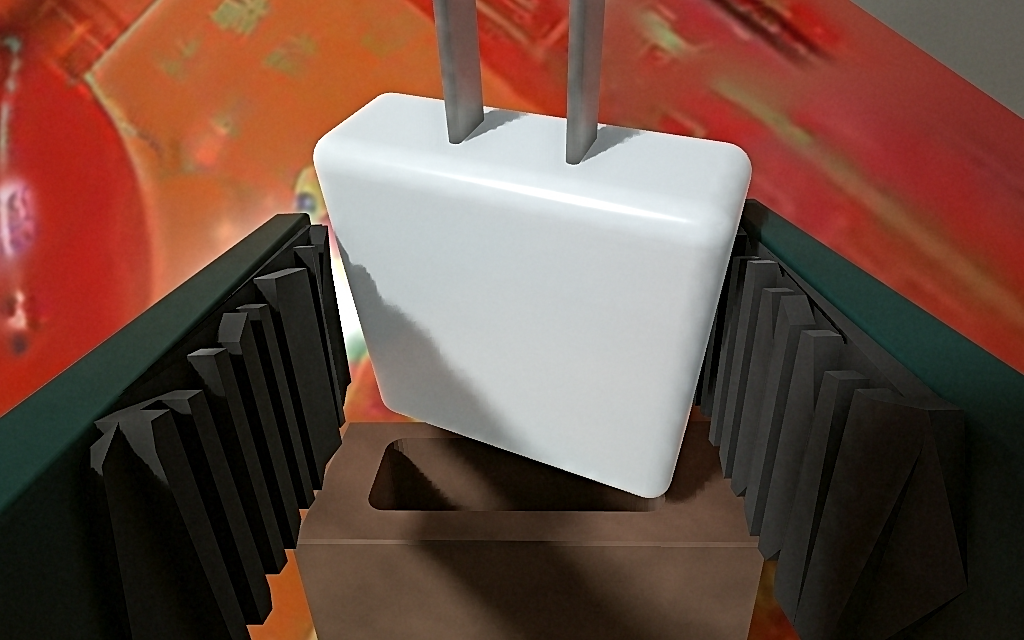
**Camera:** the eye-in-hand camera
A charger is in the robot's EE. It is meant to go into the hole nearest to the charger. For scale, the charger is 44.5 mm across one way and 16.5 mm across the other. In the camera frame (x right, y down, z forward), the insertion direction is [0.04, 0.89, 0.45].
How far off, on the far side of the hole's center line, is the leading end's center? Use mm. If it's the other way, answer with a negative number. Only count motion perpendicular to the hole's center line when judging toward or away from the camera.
-0.3

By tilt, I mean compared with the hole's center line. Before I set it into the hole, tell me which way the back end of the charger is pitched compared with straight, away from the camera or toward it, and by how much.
Toward the camera by 16°

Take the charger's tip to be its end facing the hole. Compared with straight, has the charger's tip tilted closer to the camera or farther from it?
Farther from the camera.

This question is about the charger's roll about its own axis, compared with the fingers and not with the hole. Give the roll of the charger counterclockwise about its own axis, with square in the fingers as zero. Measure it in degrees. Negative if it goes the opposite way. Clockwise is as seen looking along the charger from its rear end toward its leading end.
-24

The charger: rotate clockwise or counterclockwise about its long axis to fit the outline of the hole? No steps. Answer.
Counterclockwise

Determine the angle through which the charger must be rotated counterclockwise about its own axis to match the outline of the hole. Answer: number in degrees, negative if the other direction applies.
22

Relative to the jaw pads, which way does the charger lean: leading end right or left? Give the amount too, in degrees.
0°
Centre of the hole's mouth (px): [516, 471]
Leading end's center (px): [530, 417]
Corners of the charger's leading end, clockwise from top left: [430, 347], [683, 422], [659, 508], [382, 413]
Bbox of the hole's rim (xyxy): [363, 437, 669, 511]
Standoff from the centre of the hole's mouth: 10.7 mm
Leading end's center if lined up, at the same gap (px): [514, 417]
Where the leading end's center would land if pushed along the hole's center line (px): [531, 472]
